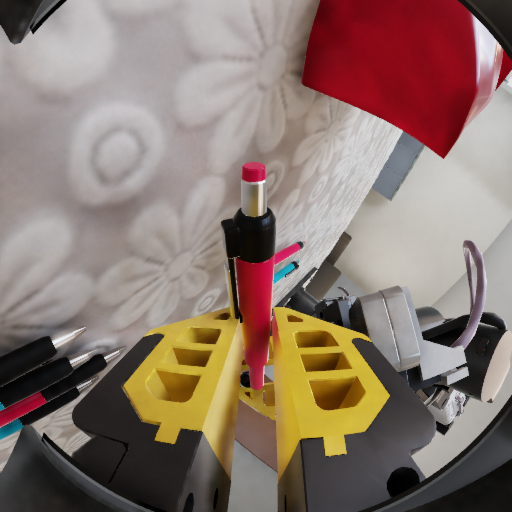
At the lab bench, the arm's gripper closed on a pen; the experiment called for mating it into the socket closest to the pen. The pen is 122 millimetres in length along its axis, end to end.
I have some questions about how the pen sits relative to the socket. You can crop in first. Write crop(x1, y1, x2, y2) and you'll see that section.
crop(190, 330, 290, 430)
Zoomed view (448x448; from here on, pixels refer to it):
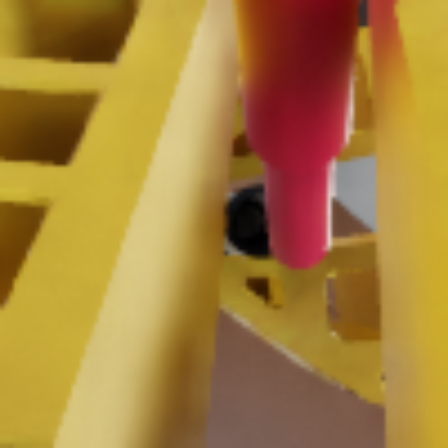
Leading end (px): (299, 242)
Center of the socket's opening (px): (262, 220)
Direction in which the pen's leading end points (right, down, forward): [0.01, 0.75, 0.66]
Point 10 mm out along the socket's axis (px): (275, 219)
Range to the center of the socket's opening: 15.7 cm
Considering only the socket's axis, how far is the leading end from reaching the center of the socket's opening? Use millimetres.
Can't tell exactly when looking along the axis: probably 3 to 19 mm. A look from the side would settle it.
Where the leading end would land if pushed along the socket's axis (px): (289, 242)
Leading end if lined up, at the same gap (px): (271, 220)
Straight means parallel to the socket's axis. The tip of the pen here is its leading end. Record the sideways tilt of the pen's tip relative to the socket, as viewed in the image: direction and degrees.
Right, 10.8°
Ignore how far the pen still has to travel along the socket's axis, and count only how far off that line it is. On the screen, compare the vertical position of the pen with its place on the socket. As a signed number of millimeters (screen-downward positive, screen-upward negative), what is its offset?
+2.9 mm
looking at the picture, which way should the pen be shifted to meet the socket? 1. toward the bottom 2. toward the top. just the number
2
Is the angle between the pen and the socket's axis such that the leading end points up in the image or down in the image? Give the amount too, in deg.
Down, 20.3°
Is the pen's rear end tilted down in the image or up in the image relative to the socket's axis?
Up
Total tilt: 23.2°
